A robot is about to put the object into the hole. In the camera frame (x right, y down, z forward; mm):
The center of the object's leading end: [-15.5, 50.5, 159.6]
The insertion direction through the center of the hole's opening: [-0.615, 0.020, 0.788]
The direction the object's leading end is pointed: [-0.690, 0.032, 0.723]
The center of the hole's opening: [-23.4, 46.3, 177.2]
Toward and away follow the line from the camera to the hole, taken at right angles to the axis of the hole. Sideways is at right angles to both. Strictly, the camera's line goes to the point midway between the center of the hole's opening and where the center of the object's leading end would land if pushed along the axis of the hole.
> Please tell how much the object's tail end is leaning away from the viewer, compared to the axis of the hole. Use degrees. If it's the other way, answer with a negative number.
5
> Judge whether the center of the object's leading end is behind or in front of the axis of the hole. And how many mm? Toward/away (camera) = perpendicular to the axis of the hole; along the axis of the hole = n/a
In front, 2 mm
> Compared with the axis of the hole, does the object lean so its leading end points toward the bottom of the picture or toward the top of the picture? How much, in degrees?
Down, 3°
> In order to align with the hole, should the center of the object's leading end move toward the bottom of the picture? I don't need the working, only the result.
No
